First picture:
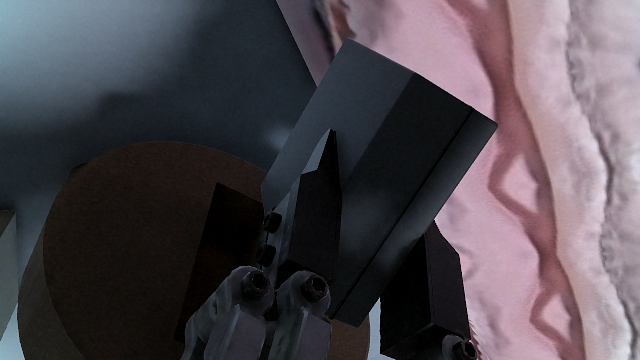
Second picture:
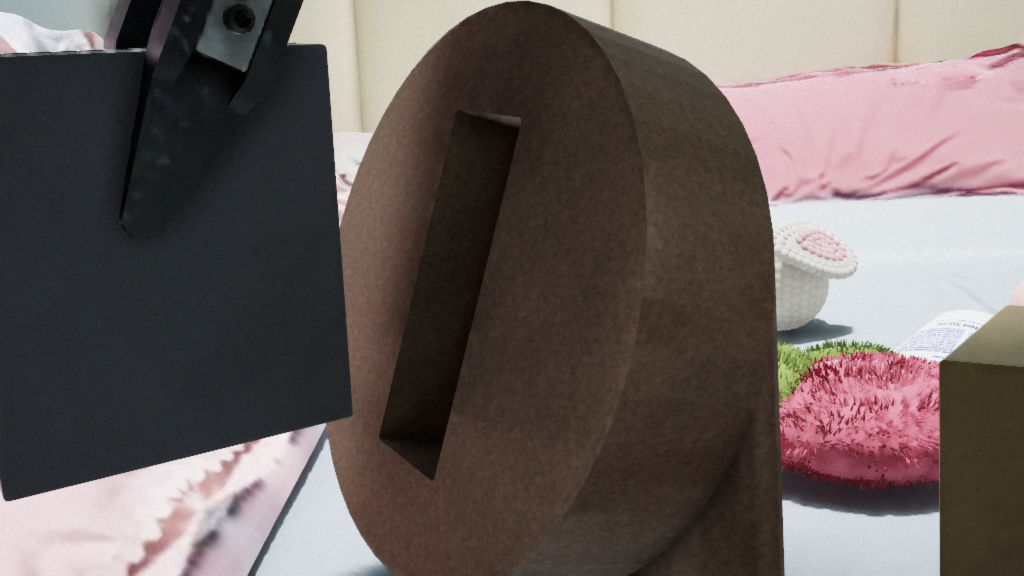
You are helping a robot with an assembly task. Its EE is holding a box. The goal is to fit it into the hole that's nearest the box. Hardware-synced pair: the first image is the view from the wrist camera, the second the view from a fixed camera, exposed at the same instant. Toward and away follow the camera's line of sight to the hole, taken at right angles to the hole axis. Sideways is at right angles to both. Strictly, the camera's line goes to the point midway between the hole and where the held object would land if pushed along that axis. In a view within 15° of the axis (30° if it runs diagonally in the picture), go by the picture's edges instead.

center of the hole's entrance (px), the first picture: [232, 261]
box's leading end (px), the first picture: [300, 245]
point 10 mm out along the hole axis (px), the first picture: [245, 246]
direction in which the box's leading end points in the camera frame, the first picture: [-0.51, 0.83, 0.24]
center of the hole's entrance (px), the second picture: [445, 288]
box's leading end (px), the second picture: [317, 229]
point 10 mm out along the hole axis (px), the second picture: [406, 282]
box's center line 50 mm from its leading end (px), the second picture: [76, 262]
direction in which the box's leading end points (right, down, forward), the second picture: [0.84, -0.16, 0.51]
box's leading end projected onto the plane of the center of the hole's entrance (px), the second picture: [424, 250]
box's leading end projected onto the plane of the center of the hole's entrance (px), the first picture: [262, 288]
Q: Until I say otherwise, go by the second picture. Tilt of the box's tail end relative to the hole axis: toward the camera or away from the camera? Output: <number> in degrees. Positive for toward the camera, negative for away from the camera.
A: -1
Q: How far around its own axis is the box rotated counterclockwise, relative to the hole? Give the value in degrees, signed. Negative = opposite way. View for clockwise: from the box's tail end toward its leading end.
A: 0
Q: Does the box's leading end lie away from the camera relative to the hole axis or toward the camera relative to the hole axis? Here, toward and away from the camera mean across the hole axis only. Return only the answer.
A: away
